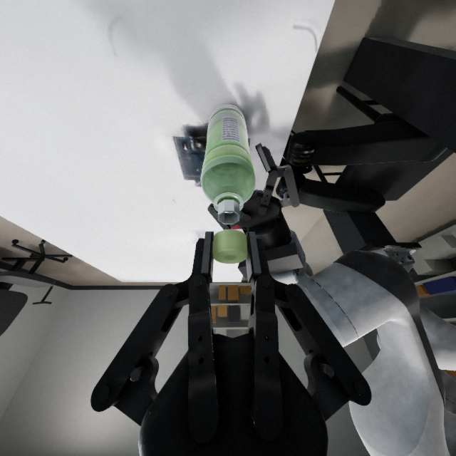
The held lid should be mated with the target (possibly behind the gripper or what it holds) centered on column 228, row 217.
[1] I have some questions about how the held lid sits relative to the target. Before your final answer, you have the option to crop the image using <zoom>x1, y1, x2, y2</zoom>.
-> <zoom>170, 170, 270, 270</zoom>
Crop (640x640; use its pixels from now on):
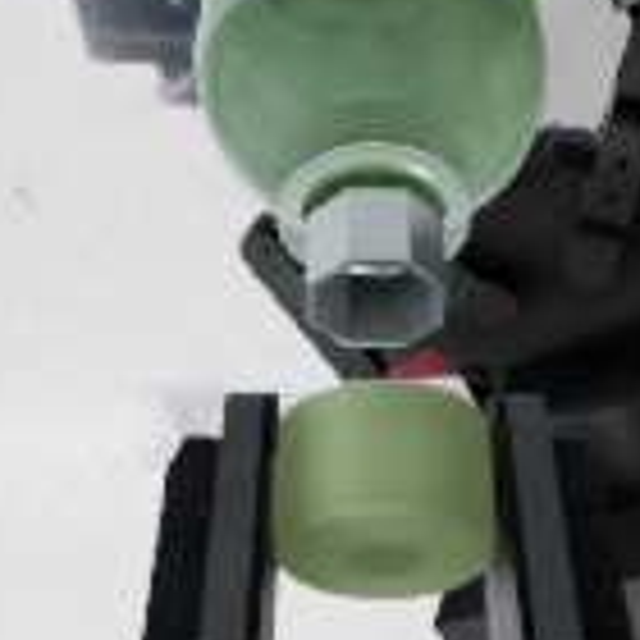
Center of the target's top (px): [375, 305]
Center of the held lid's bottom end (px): [382, 438]
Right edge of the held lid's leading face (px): [489, 437]
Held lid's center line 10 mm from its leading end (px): [383, 504]
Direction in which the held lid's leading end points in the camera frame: [0.00, -0.82, 0.57]
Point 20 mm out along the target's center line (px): [377, 412]
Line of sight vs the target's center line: 51.4°
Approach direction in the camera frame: [-0.01, -0.82, 0.57]
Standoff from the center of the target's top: 0.0286 m
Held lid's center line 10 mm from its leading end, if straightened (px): [384, 504]
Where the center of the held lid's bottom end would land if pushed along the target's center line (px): [379, 278]

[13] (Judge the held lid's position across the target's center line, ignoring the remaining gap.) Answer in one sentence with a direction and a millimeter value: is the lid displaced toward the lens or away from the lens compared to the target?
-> It is displaced 6.7 mm toward the lens.

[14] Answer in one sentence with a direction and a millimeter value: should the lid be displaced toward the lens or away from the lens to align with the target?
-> It should be displaced 6.7 mm away from the lens.
